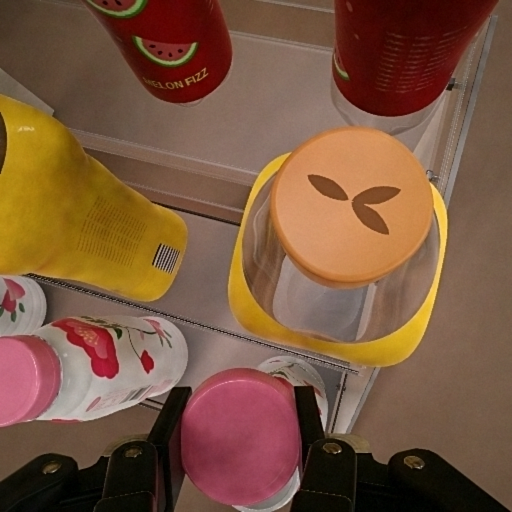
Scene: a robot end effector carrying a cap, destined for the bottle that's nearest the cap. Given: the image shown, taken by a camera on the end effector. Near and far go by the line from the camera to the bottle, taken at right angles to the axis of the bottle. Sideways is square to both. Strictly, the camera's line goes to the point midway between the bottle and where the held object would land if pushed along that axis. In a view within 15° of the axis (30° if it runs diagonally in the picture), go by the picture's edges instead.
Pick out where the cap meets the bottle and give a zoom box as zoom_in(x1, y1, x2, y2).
zoom_in(80, 202, 390, 512)
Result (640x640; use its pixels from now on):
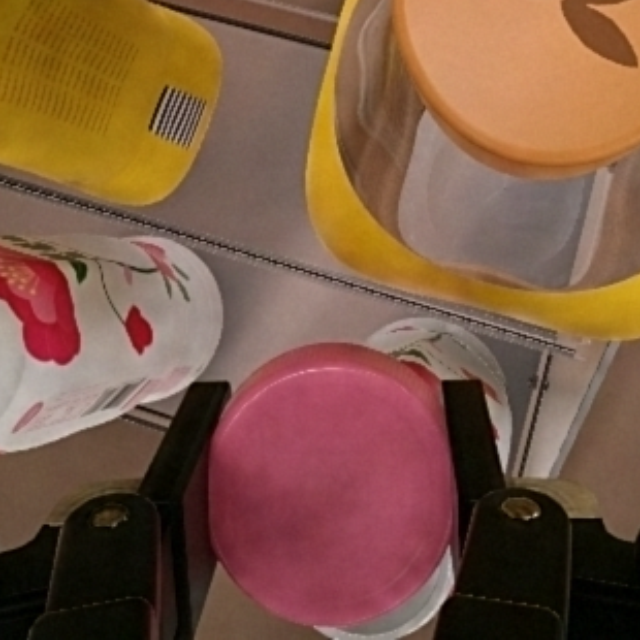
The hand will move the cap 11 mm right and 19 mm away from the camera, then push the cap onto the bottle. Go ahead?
No. Swing the cap's tail end 6° left, pivoting on its leading end. Then make that move, and guide it straight on.
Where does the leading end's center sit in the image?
(333, 471)
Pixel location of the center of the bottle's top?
(362, 550)
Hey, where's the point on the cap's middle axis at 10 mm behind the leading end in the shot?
(329, 489)
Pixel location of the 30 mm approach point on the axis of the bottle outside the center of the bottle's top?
(338, 607)
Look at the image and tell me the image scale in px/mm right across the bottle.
5.3
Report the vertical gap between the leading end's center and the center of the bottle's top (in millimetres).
35
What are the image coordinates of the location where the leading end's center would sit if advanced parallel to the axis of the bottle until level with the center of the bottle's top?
(362, 432)
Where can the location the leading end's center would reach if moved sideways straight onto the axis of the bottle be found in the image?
(333, 618)
